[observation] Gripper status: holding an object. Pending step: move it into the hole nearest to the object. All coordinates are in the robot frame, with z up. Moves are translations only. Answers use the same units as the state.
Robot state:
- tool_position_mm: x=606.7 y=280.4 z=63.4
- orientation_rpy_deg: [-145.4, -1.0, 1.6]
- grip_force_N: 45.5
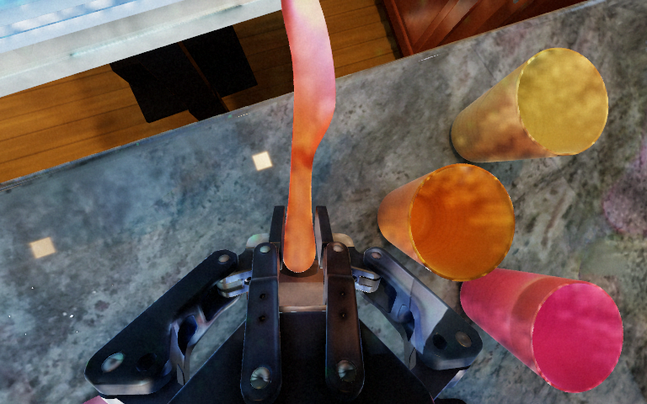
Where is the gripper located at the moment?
x=606.7 y=280.4 z=63.4
